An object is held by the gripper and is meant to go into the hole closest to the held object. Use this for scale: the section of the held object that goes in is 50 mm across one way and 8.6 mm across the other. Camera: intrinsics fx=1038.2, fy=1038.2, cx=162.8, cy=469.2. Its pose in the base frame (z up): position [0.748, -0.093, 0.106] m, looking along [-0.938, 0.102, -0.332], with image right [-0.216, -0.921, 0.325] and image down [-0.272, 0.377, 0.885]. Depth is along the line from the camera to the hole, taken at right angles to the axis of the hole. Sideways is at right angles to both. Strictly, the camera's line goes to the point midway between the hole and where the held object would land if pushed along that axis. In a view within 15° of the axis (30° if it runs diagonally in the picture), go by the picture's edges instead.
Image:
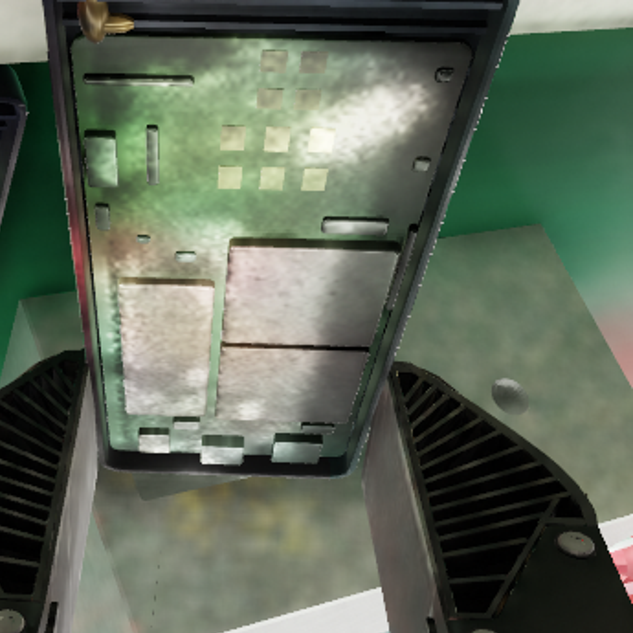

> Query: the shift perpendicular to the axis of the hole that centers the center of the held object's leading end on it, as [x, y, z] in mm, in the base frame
[-4.7, -8.6, -3.6]

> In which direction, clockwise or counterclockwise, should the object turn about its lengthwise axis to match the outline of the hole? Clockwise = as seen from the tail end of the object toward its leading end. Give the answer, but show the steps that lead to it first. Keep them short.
Across its leading end, its midline runs from (107, 454) to (344, 462)
Matched to the hole, that would run from (113, 495) to (334, 422)
So it's rolled about 22° clockwise
Answer: Counterclockwise

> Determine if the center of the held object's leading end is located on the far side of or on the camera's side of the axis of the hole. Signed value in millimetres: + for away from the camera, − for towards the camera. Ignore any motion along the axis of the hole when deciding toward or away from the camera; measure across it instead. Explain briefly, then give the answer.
Leading end at (225, 458), hole at (245, 455)
Gap along the axis ≈ 10.3 mm
Pushed straight in, it lands at (210, 479)
Its miss has a component of 40.9 px towards the camera
Scale that way ≈ 4.08 px/mm
Offset = 40.9 / 4.08 = 10.0 mm
Answer: -10.0

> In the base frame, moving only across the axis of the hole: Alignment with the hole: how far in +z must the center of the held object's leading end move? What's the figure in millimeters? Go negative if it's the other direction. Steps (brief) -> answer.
Move right ≈ 2.9 mm, along [-0.29, -0.52, 0.80]
Move away from the camera ≈ 10.0 mm, along [-0.39, -0.70, -0.60]
z: 2.9 × 0.8 + 10.0 × -0.6 = -3.7 mm
Answer: -3.7

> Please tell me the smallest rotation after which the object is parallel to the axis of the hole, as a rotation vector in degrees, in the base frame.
[-3, -6, -14]

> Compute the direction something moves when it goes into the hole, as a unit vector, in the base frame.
[-0.87, 0.48, 0.00]

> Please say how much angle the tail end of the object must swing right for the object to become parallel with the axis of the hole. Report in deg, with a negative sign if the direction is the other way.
14

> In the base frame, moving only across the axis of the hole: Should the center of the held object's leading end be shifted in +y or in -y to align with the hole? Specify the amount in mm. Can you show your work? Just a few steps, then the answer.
Move right ≈ 2.9 mm, along [-0.29, -0.52, 0.80]
Move away from the camera ≈ 10.0 mm, along [-0.39, -0.70, -0.60]
y: 2.9 × -0.52 + 10.0 × -0.7 = -8.5 mm
Answer: -y, 8.5 mm

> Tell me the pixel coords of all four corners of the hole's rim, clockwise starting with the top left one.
(126, 458), (339, 413), (357, 452), (141, 501)

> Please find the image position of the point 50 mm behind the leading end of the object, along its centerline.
(239, 308)

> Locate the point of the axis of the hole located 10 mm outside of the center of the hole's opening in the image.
(261, 433)

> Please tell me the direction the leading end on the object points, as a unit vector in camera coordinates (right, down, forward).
[0.01, 0.46, 0.89]

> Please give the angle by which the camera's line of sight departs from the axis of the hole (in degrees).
33°

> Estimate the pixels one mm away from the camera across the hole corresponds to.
4.0

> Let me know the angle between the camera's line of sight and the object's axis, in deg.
28°
